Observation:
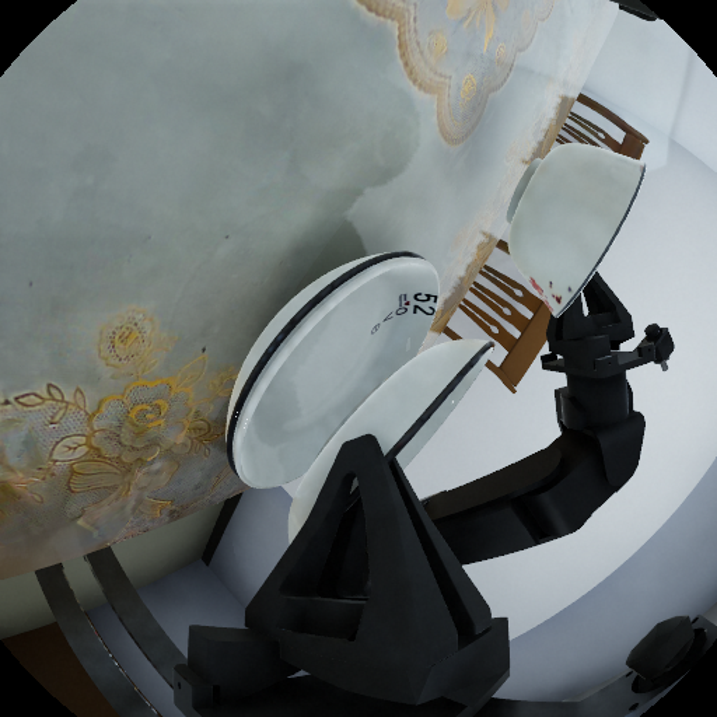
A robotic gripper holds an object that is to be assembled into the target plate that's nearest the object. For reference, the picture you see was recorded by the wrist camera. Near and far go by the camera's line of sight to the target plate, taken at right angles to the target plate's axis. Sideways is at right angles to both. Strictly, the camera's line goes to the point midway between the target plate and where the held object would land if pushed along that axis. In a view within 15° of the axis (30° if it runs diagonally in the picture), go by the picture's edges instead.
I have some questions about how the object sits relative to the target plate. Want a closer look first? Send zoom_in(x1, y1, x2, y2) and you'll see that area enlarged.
zoom_in(70, 180, 510, 620)
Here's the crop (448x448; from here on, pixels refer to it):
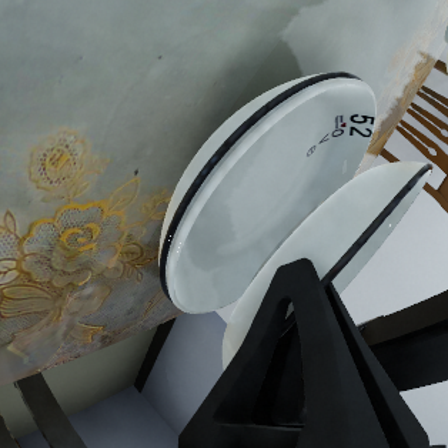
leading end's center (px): (299, 250)
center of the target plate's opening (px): (291, 210)
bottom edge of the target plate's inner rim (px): (202, 310)
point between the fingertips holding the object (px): (300, 266)
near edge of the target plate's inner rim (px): (241, 155)
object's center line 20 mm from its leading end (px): (322, 270)
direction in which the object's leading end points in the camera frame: [-0.72, -0.59, 0.36]
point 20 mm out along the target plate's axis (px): (314, 230)
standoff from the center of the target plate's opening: 19 mm
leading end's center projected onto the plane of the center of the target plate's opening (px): (278, 231)
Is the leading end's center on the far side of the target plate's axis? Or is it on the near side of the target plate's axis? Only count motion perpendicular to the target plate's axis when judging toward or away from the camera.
far side
